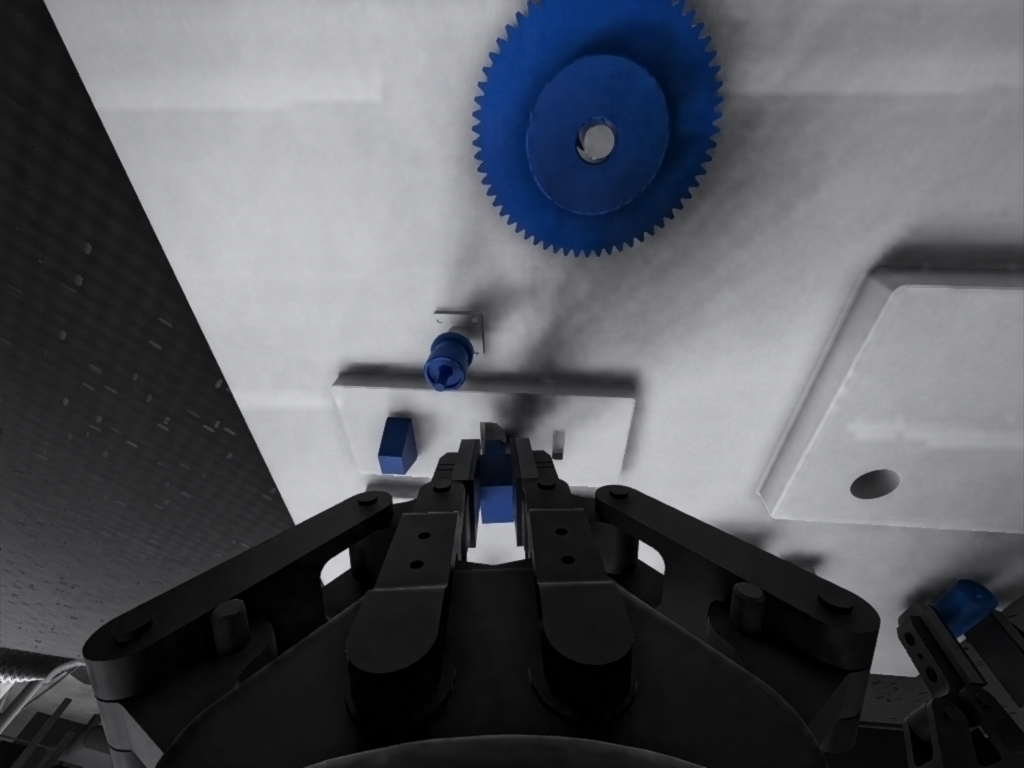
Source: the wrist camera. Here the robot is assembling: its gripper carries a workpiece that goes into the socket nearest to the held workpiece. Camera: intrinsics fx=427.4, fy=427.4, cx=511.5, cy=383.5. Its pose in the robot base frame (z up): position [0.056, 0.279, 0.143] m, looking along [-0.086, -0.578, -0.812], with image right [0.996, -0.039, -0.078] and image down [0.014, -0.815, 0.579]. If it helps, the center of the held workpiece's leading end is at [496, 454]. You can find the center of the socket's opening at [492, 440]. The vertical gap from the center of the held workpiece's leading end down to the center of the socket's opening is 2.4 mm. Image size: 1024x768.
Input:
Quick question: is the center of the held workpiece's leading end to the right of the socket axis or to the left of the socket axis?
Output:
Right
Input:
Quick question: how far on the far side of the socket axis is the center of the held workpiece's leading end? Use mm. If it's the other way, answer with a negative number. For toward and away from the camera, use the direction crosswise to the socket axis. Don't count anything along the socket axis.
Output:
5.2
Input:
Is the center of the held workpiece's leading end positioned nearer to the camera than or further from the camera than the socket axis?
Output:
Further
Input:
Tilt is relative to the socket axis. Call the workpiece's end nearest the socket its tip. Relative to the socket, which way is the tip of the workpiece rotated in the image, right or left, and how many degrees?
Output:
Left, 7 degrees
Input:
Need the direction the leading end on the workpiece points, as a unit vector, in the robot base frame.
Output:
[-0.12, 0.01, -0.99]
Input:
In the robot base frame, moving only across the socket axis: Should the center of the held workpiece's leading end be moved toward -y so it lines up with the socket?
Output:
No
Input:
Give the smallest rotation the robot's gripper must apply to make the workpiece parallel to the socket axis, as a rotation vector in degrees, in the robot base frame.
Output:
[-1, -7, 0]
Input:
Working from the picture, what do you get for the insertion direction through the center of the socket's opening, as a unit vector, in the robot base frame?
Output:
[0.00, 0.00, -1.00]
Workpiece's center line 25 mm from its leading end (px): [496, 503]
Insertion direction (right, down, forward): [0.08, -0.58, 0.81]
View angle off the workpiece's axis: 45°
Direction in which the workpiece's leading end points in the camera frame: [-0.04, -0.59, 0.81]
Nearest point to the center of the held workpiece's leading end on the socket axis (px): [491, 444]
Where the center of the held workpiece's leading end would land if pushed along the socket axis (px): [496, 450]
